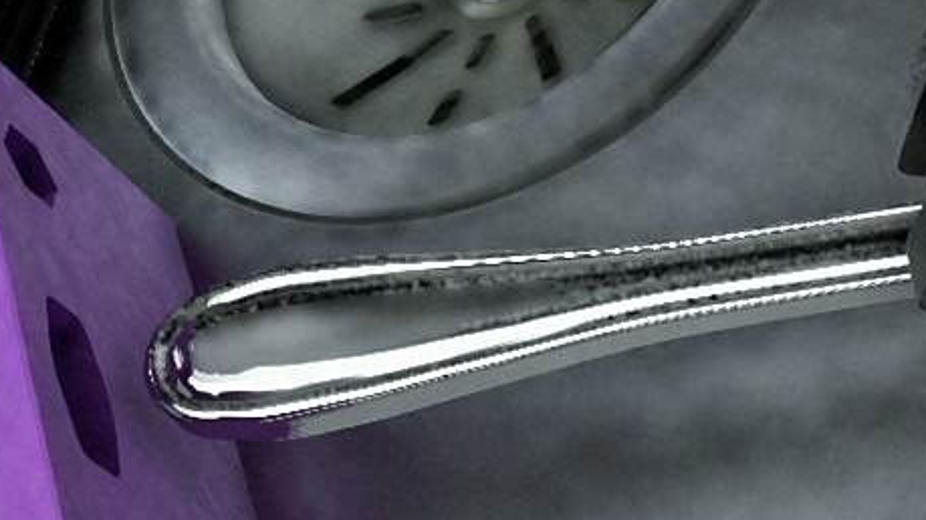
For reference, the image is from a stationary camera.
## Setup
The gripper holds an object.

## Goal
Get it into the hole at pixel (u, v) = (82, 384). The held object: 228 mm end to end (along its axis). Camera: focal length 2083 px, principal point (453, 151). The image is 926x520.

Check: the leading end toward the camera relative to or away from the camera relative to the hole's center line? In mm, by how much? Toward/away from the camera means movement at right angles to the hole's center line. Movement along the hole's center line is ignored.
14.5 mm away
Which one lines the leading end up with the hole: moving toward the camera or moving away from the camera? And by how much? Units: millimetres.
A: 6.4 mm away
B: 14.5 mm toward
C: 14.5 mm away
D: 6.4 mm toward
B
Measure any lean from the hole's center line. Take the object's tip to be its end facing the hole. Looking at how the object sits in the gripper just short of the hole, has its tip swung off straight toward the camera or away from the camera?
Its tip has swung 9° away from the camera.
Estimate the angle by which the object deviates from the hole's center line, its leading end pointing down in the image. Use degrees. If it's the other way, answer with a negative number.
-18
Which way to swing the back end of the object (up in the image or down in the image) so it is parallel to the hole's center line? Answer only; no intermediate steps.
Up
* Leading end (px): (153, 372)
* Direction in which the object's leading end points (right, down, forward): [-0.94, 0.18, 0.29]
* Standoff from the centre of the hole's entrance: 3.0 mm
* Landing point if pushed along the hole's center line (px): (131, 384)
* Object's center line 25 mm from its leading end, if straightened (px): (334, 273)
